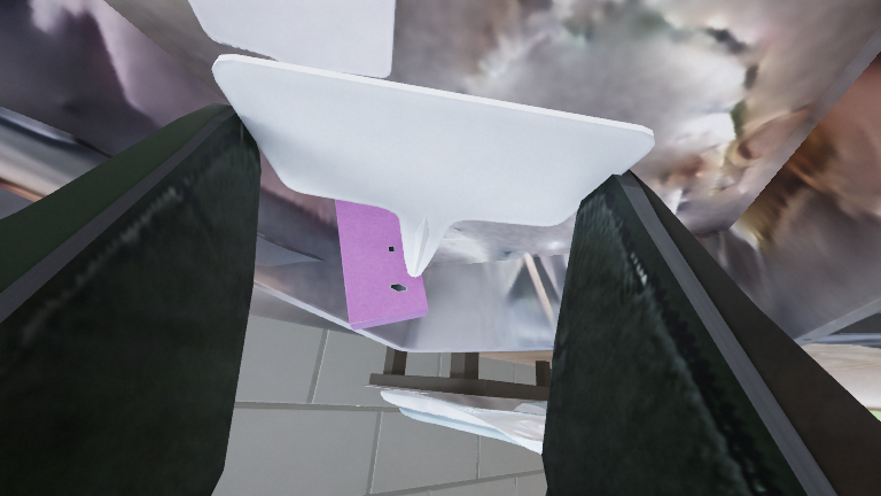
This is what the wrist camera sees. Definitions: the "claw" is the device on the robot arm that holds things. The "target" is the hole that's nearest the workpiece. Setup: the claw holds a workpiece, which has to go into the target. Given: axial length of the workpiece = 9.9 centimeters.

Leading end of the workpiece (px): (413, 275)
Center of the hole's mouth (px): (398, 287)
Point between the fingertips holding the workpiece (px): (430, 197)
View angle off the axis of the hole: 16°
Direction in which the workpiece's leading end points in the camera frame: [-0.13, 0.33, 0.94]
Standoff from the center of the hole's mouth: 23 mm
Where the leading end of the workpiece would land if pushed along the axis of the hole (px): (410, 290)

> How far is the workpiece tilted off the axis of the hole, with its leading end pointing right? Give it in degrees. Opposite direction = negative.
0

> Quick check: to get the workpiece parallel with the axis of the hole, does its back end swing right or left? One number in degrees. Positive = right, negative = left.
0

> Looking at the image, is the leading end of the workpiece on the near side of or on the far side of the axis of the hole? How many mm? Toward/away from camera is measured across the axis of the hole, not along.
1 mm to the near side

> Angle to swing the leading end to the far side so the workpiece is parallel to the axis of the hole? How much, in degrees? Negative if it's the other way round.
-4

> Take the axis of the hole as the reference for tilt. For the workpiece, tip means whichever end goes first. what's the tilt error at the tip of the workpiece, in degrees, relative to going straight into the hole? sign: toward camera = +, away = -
-4°
